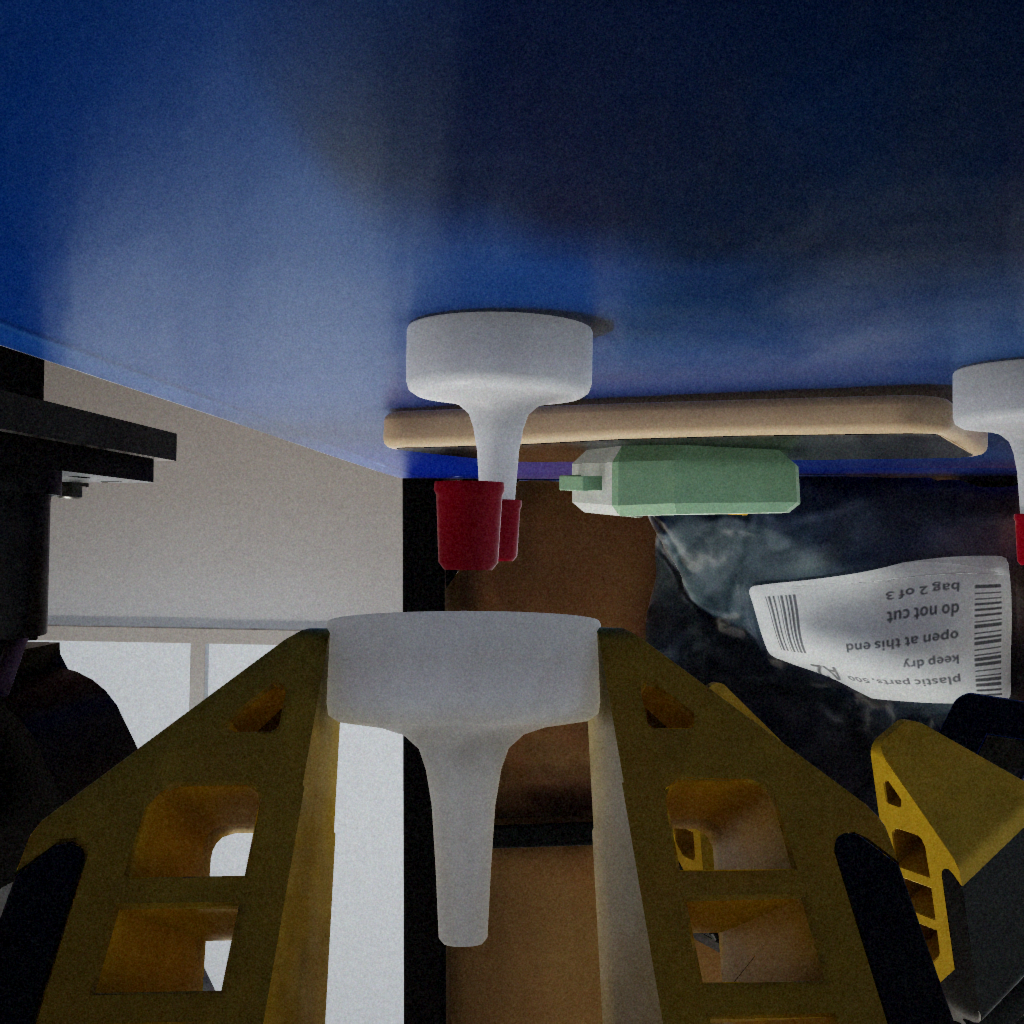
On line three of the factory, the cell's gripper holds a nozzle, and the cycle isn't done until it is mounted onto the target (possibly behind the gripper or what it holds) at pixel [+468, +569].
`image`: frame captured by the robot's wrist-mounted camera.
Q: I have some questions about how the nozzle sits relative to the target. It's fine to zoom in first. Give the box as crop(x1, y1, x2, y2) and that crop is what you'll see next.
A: crop(240, 500, 630, 890)
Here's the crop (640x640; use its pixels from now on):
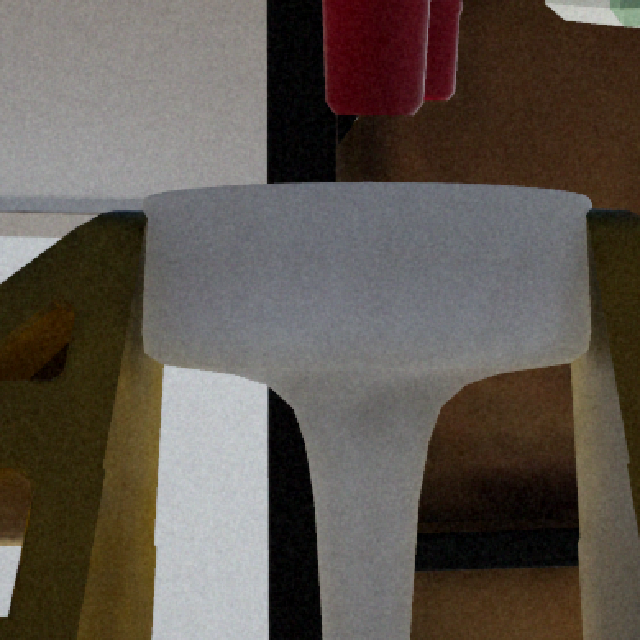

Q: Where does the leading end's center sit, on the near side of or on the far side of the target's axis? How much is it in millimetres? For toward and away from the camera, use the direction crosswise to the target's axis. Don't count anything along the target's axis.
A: Can't tell exactly from this view: probably between 6 mm to the near side and 13 mm to the far side. A closer look or another angle would help.

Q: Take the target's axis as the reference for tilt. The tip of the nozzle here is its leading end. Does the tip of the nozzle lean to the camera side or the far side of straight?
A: It leans to the far side, by 8°.
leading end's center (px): [367, 200]
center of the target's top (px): [374, 114]
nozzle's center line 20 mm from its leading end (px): [366, 486]
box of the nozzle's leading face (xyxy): [142, 181, 590, 215]
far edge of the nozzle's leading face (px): [368, 215]
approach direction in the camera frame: [0.01, -1.00, 0.02]
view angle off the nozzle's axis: 86°
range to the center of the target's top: 13.7 cm
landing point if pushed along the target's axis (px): [369, 115]
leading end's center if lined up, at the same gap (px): [373, 198]
